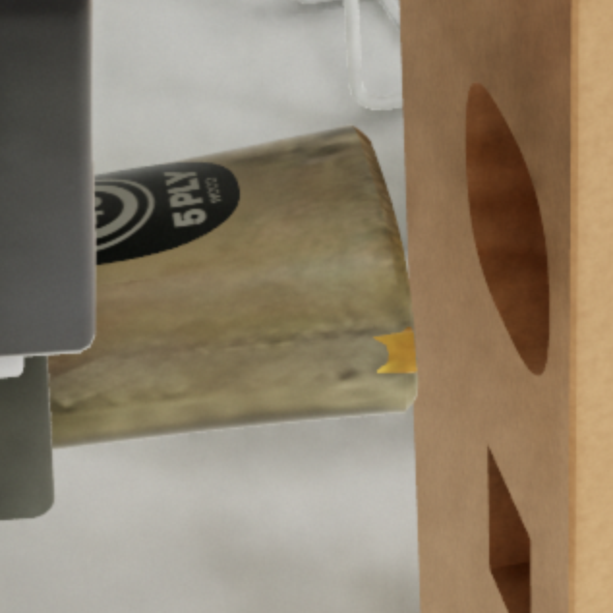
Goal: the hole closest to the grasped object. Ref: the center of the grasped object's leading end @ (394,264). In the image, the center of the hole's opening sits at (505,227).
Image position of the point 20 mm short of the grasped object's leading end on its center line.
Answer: (209,290)
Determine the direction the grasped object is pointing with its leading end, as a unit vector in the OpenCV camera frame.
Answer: [0.99, -0.14, 0.07]
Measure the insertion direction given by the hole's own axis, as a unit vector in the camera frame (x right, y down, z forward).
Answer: [0.97, -0.16, 0.16]
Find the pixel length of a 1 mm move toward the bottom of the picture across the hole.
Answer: 9.2
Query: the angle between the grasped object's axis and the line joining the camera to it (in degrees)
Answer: 85°
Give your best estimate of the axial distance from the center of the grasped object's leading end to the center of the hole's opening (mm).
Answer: 13 mm
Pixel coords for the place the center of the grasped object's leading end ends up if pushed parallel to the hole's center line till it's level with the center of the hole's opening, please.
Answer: (515,246)
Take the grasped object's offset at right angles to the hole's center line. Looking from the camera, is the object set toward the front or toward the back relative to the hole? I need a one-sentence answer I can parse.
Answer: It is set toward the front.
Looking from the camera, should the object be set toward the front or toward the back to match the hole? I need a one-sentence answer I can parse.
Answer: It should be set toward the back.
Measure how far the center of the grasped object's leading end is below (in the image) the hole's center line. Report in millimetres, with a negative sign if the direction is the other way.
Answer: +2
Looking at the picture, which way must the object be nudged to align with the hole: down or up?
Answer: Up
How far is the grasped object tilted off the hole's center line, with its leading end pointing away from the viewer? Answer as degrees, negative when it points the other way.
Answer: -5
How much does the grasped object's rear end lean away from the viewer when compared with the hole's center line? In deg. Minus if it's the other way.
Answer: +5
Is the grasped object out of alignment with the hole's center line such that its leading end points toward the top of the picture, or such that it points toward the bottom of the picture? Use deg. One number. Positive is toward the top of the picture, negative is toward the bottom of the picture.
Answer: -1
